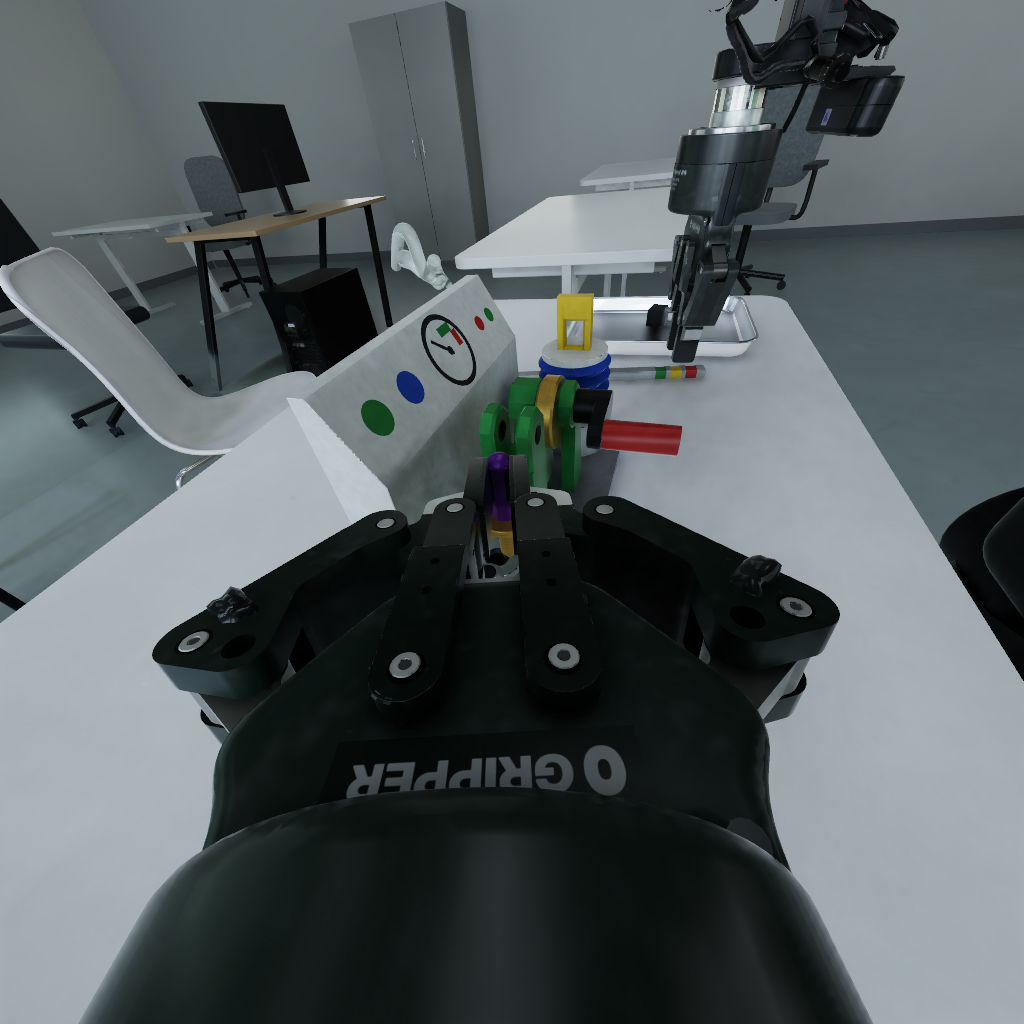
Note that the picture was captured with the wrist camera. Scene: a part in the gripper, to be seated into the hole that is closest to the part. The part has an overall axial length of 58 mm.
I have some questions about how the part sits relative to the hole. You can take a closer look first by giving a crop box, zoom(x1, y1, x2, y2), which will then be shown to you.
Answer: zoom(440, 490, 570, 620)
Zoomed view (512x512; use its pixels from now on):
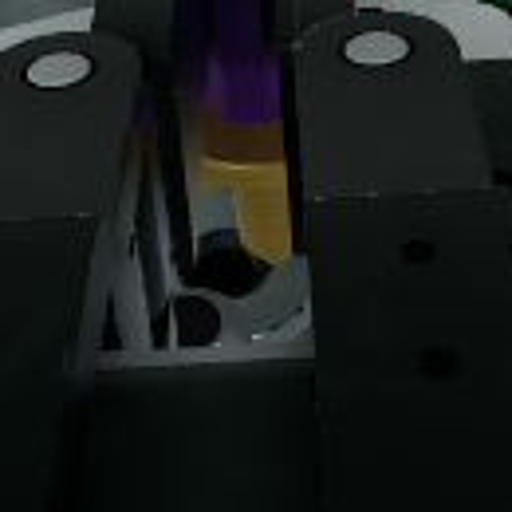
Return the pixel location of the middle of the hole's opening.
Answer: (224, 263)
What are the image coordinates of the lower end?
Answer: (274, 247)
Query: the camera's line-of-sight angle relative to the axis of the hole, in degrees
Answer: 41
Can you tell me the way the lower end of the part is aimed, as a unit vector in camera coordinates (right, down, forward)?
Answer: [0.07, 0.71, 0.70]
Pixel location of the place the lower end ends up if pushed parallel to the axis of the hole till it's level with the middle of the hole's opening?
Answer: (283, 306)
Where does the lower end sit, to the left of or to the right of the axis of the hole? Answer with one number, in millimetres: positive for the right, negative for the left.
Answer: +6.5
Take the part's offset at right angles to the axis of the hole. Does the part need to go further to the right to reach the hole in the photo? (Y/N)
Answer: N
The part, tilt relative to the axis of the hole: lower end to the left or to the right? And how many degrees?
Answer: 1° left
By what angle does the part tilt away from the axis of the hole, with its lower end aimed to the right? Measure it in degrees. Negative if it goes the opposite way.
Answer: -1
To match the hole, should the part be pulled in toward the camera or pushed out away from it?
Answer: Pushed out
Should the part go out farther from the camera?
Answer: Yes
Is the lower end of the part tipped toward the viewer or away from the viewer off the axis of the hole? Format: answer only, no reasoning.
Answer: Away
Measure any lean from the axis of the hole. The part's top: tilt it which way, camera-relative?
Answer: Away from the camera.
